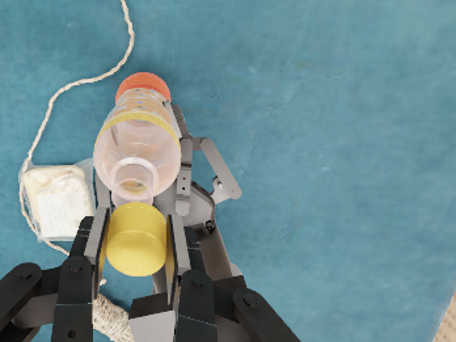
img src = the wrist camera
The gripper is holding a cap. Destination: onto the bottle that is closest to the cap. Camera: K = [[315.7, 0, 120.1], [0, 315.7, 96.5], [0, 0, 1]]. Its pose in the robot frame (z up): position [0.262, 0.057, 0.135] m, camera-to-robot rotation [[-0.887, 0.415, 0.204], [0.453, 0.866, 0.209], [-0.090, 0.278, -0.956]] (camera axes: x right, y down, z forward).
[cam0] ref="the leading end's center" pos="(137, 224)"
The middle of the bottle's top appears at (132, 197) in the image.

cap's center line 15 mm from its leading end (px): (136, 247)
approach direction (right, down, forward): [0.09, -0.28, 0.96]
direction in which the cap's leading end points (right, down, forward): [0.10, -0.36, 0.93]
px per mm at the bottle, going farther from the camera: 1.5
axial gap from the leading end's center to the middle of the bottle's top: 19 mm
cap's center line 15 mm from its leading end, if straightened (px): (136, 245)
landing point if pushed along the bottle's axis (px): (138, 203)
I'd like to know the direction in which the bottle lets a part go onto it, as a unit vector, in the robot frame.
[0.00, 0.00, -1.00]
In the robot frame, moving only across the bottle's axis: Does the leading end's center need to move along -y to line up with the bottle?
yes
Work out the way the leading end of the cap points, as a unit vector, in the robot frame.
[-0.05, -0.07, -1.00]
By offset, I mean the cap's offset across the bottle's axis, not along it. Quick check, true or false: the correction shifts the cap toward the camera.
True
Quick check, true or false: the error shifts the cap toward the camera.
False
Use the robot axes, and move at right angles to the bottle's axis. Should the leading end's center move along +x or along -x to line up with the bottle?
+x
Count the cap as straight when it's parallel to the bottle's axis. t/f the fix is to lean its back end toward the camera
true
